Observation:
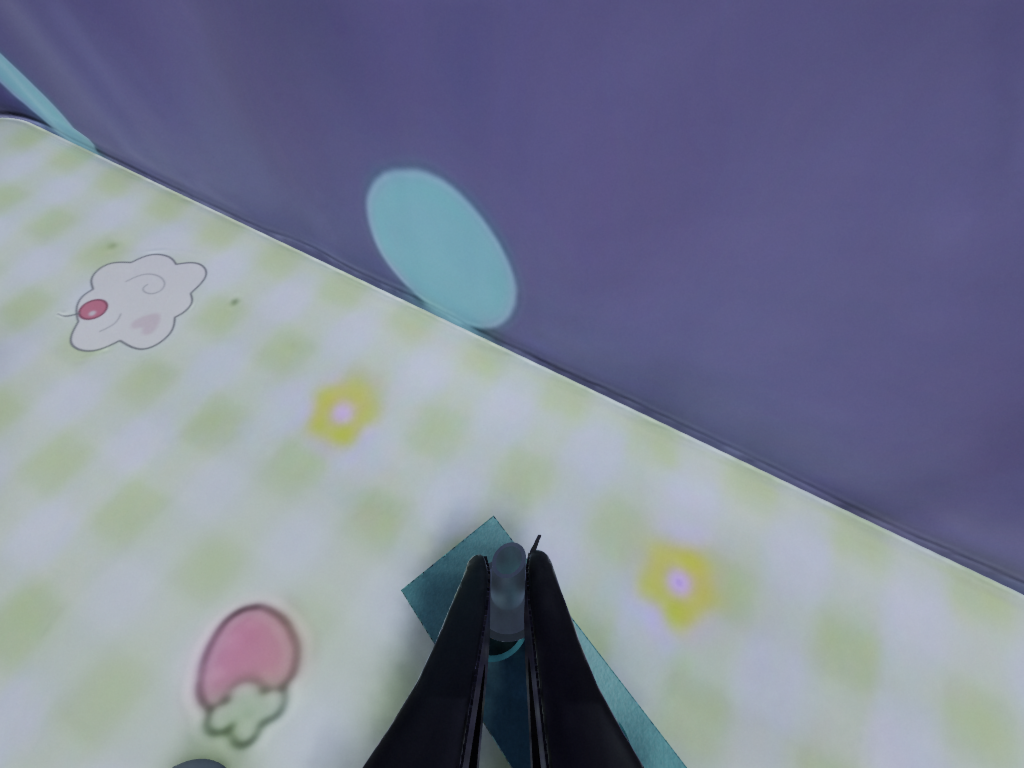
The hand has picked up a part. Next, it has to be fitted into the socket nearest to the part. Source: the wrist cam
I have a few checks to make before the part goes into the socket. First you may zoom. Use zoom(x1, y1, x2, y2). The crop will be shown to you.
zoom(380, 470, 610, 700)
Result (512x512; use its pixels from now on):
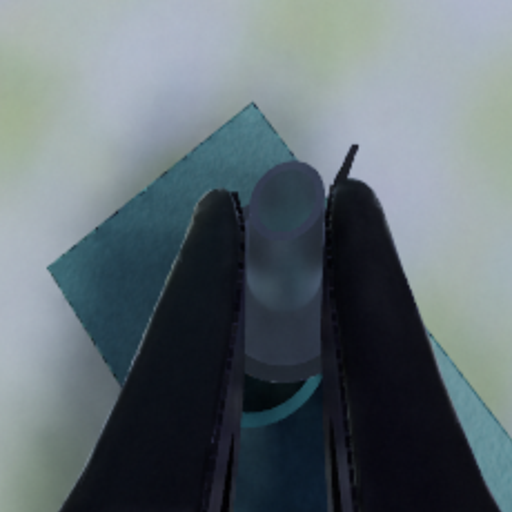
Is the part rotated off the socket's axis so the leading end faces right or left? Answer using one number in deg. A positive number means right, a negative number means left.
1
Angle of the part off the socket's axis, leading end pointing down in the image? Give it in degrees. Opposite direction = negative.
5
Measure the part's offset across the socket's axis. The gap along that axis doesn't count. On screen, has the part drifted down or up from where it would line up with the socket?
Up
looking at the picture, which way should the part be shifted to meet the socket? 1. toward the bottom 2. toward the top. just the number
1
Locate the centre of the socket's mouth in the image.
(248, 325)
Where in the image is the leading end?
(283, 285)
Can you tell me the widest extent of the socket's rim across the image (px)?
196
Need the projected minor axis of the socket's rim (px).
171
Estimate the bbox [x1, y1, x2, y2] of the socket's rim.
[162, 232, 333, 427]
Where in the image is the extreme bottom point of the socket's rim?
(246, 427)
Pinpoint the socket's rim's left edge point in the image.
(162, 325)
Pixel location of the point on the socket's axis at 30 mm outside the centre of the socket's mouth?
(245, 321)
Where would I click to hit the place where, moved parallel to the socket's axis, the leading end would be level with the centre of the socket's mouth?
(281, 291)
